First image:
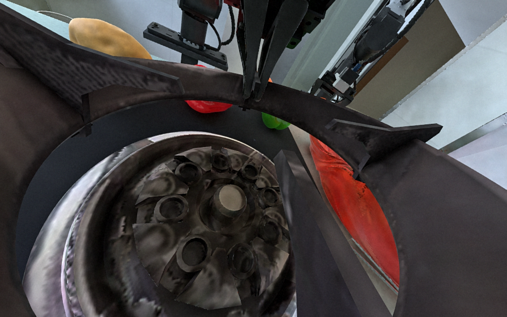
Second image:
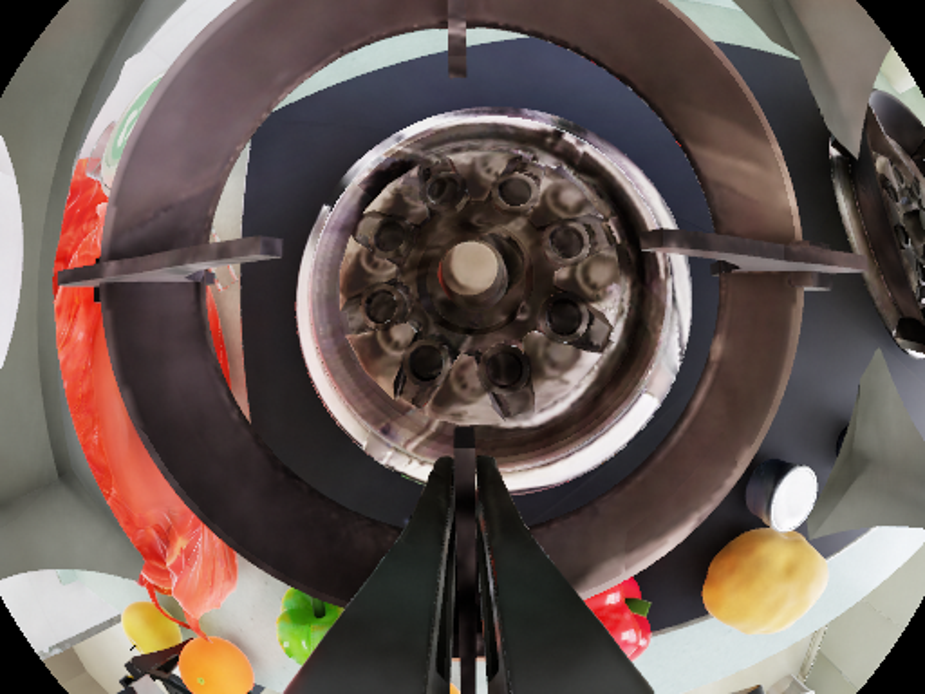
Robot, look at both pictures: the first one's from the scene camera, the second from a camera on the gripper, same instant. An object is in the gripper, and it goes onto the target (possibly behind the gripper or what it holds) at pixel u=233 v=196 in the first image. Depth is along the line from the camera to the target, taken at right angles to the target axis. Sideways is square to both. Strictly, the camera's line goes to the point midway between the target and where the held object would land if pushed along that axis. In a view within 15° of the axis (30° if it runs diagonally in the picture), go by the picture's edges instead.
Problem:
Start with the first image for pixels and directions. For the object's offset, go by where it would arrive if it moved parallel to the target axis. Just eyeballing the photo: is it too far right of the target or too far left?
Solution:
It's too far left.

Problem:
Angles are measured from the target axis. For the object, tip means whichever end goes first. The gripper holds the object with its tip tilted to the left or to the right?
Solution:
The tip is tilted to the right.

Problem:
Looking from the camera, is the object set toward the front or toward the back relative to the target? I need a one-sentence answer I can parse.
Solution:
It is set toward the back.

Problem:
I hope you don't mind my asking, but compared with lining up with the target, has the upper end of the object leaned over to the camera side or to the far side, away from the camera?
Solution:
Far side

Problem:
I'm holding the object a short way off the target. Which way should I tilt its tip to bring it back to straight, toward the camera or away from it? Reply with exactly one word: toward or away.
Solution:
away

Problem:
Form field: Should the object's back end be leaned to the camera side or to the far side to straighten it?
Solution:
The back end should be leaned 4° to the camera side.
